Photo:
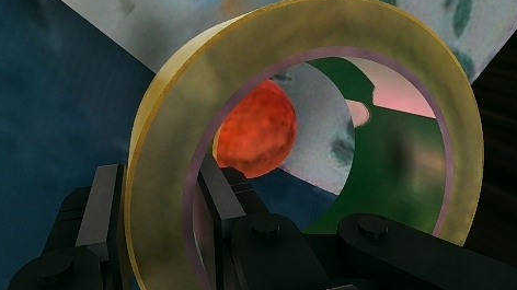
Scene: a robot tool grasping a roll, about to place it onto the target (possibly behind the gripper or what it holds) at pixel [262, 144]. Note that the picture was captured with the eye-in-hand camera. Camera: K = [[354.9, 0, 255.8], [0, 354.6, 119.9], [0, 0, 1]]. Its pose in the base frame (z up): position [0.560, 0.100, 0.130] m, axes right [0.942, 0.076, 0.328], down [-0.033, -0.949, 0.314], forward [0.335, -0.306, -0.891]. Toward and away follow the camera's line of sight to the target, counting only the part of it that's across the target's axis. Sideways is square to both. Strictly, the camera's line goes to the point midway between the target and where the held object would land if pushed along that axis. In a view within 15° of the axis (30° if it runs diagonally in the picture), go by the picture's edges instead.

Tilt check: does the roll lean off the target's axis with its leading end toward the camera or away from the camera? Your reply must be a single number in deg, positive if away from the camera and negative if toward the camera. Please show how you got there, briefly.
Leading end at (271,153)
30 mm back along its center line: (305,178)
If it were straight, that would be at (306,191)
The difference has a component of 9.5 px toward the camera
At about 2.54 px/mm, that's 9.5 / 2.54 = 3.7 mm
Its rear end leans asin(3.7 / 30) = 7° that way, so its leading end points away from the camera
=> +7

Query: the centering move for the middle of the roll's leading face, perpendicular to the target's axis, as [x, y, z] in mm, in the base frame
[-0.2, -0.2, 0.0]

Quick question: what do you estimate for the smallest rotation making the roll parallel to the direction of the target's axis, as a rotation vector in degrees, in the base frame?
[8, 2, 0]

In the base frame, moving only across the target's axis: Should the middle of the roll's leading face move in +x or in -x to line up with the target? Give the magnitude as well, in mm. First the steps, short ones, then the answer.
Move right ≈ -0.2 mm, along [0.72, 0.69, 0.00]
Move away from the camera ≈ 0.0 mm, along [0.69, -0.72, 0.00]
x: -0.2 × 0.72 + 0.0 × 0.69 = -0.1 mm
=> -x, 0.1 mm

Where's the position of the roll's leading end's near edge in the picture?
(176,51)

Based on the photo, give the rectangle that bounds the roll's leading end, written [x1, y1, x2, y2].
[130, 14, 384, 276]

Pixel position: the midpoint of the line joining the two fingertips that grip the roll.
(160,202)

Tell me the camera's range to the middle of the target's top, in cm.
14.6 cm

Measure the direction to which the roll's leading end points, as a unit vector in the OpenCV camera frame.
[-0.31, -0.17, 0.94]

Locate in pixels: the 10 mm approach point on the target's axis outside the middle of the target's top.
(271,153)

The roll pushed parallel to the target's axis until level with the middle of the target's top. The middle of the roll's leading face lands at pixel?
(263,143)

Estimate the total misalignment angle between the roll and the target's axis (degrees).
9°
